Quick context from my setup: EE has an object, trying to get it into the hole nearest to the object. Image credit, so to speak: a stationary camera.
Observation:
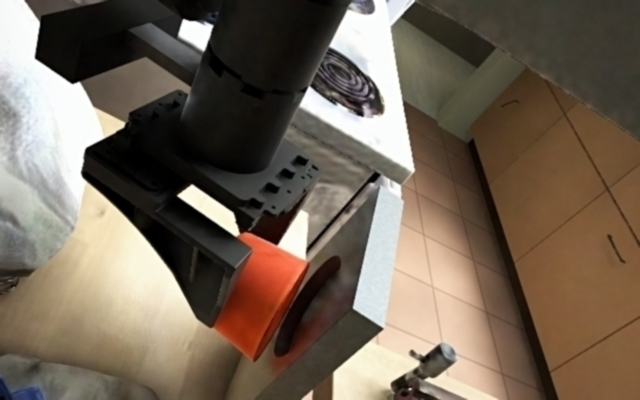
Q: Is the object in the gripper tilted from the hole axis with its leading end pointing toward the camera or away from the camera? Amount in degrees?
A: toward, 16°

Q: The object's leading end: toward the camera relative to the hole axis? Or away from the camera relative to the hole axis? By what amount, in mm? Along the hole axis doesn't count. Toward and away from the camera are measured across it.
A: Can't tell exactly from this view: somewhere between 7 mm toward and 5 mm away. A closer look or another angle would help.

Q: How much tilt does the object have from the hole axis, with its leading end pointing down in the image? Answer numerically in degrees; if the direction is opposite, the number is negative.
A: -3

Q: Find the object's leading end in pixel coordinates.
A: x=282, y=311

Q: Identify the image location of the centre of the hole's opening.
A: x=306, y=304

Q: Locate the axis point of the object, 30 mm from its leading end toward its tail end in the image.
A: x=243, y=289

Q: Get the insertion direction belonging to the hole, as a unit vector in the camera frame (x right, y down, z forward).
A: [0.82, 0.55, 0.16]

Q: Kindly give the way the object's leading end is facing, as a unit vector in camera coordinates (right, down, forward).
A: [0.88, 0.47, -0.10]

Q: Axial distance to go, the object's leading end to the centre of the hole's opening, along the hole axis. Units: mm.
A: 11 mm

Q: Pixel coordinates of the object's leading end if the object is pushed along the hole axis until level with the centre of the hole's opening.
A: x=297, y=320

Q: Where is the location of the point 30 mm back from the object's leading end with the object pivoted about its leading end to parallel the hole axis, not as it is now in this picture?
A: x=244, y=287
